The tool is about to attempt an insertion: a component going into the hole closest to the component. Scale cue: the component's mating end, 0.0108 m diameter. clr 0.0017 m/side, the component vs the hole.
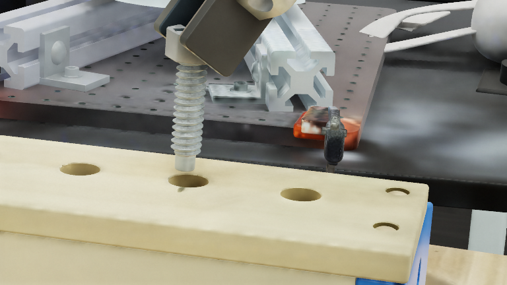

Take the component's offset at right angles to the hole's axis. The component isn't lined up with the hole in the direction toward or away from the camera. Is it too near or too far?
Too far
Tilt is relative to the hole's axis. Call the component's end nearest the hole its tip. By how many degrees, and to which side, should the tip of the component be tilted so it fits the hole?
2° to the right
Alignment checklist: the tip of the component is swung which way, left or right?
left
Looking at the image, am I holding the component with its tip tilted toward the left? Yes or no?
Yes
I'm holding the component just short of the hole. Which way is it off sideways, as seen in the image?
Left.
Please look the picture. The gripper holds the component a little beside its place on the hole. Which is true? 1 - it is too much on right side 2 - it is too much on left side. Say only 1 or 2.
2
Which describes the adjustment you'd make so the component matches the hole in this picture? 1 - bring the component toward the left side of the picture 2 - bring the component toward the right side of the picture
2
